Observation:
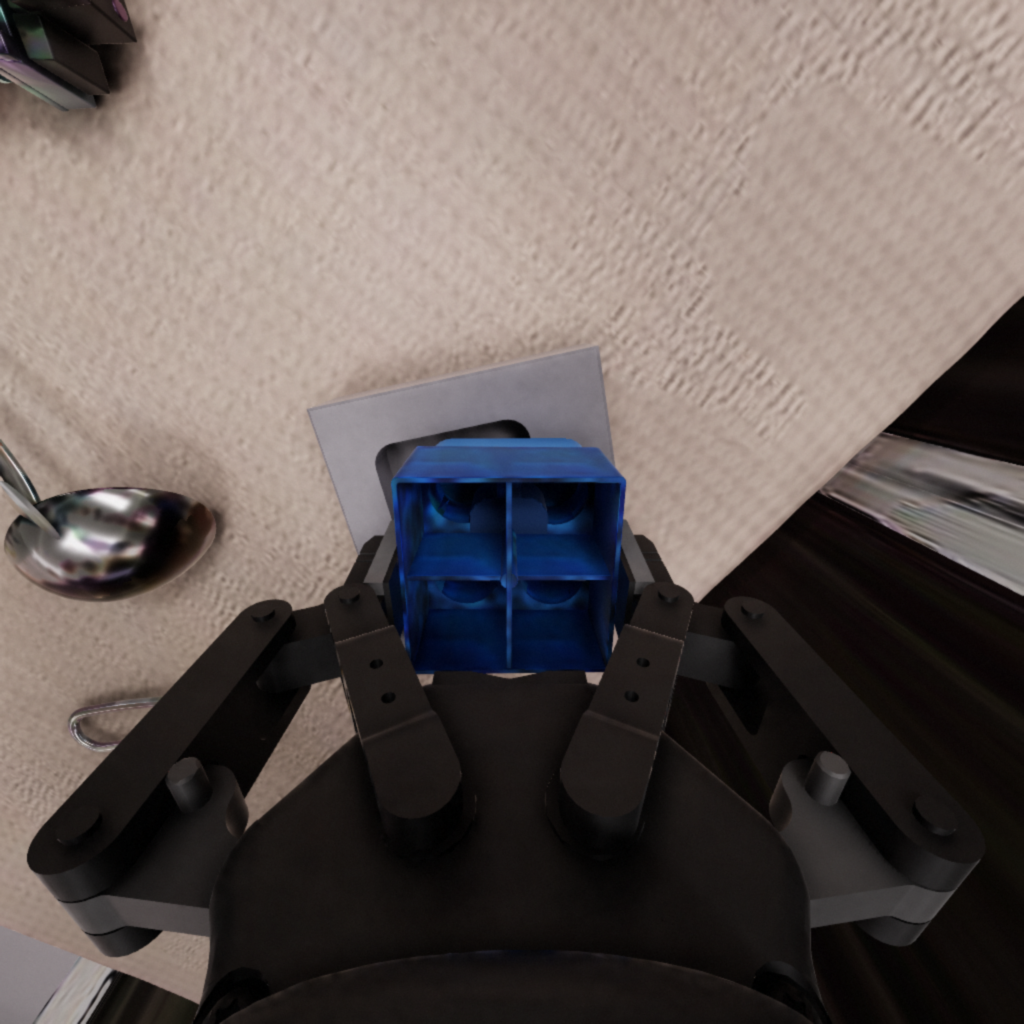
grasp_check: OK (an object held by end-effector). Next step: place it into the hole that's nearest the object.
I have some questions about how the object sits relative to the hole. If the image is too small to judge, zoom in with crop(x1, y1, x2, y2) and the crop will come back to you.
crop(250, 390, 710, 850)
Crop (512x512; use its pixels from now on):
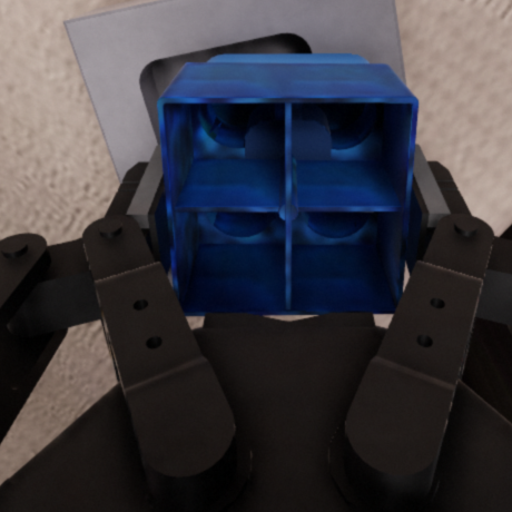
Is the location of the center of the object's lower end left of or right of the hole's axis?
Right
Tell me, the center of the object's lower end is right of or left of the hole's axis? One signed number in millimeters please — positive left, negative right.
-16.9
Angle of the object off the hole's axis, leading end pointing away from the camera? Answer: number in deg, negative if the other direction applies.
0
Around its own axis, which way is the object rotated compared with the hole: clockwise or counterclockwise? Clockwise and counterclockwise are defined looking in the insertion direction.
Clockwise
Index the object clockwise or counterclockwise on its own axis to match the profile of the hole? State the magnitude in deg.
Counterclockwise, 12 degrees
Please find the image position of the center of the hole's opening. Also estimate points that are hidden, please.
[240, 131]
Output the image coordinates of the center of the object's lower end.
[287, 138]
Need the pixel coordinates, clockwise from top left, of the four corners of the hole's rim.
[132, 64], [307, 27], [339, 191], [182, 221]
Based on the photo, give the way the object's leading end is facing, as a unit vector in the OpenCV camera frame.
[-0.01, -0.34, 0.94]
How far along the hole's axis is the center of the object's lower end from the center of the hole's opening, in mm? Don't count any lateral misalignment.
0.9 mm
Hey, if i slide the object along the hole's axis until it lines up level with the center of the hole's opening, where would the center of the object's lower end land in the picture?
[287, 137]
